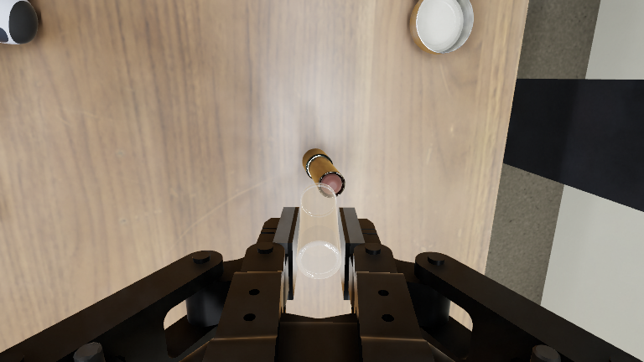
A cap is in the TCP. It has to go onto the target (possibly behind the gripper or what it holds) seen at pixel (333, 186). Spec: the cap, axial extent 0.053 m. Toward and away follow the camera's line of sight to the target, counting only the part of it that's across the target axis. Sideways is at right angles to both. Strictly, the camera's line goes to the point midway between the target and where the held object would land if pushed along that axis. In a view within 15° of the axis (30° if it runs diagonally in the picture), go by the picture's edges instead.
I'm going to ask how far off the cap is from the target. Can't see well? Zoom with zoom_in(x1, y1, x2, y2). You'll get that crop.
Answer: zoom_in(280, 160, 380, 260)
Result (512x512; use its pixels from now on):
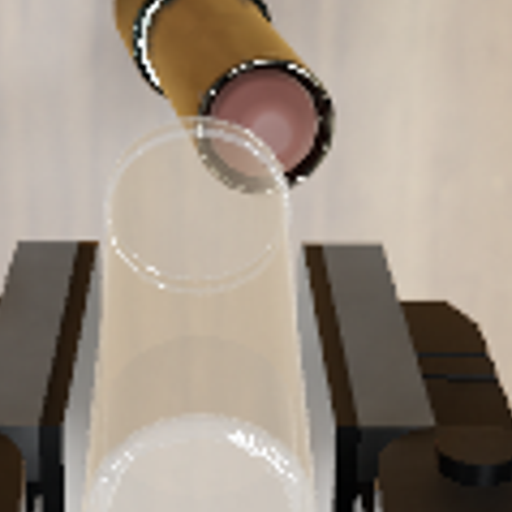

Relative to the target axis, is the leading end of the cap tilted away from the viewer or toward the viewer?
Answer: Toward

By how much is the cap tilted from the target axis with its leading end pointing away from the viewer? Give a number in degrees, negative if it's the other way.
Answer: -2

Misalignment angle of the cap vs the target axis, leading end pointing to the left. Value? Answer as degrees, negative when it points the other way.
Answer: -12

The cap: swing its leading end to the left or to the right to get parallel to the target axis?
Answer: Left
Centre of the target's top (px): (271, 135)
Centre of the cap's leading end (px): (197, 199)
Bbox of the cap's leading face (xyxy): [106, 116, 288, 279]
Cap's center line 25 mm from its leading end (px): (198, 328)
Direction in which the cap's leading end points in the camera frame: [-0.01, -0.40, 0.92]
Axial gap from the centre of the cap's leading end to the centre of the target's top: 8.1 mm
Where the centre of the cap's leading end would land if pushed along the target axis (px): (184, 174)
